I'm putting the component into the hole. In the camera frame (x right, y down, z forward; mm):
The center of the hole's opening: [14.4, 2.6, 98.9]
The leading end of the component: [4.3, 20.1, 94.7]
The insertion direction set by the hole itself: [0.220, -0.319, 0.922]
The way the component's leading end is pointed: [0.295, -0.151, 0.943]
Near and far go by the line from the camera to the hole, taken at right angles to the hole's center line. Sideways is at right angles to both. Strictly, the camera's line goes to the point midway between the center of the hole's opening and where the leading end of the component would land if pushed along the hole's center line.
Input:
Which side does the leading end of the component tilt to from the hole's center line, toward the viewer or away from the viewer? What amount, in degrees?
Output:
8.2° away

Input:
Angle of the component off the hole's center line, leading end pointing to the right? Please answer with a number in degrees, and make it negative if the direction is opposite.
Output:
6.8

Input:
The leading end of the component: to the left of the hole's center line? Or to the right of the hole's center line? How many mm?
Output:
3.9 mm left

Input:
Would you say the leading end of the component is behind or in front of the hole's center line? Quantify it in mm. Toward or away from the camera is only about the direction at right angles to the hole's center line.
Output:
16.5 mm behind
